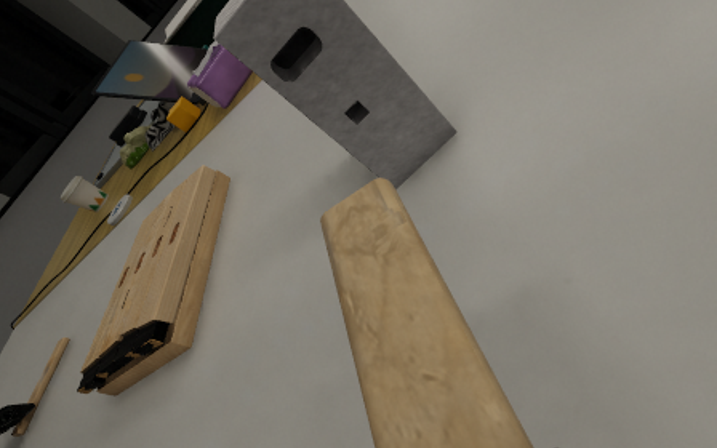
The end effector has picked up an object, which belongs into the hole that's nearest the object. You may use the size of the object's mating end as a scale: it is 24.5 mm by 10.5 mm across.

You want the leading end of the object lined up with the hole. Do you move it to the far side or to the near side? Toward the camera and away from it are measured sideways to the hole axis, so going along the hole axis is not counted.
Near side

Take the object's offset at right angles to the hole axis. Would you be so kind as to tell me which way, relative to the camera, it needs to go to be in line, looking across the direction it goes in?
Toward the camera

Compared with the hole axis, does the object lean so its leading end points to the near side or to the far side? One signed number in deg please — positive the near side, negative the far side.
-1

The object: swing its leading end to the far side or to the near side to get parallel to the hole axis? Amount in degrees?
Near side, 1°

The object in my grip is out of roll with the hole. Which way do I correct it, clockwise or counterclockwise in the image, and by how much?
Counterclockwise, by 12°.

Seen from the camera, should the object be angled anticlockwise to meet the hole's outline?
Yes

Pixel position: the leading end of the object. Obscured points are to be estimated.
(357, 205)

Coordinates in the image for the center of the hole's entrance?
(296, 55)

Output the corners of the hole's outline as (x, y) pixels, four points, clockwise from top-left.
(303, 22), (326, 45), (289, 86), (266, 66)

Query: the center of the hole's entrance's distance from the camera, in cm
24.4 cm

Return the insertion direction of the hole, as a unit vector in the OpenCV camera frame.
[-0.29, -0.61, 0.73]

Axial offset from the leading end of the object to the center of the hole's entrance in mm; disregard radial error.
Can't tell exactly at this size: about 119 to 144 mm. A closer look would settle it.

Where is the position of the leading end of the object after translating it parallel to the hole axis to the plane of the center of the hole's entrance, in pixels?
(301, 68)

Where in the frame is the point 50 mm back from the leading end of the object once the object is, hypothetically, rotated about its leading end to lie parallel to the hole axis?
(411, 337)

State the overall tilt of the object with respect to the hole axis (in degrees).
1°
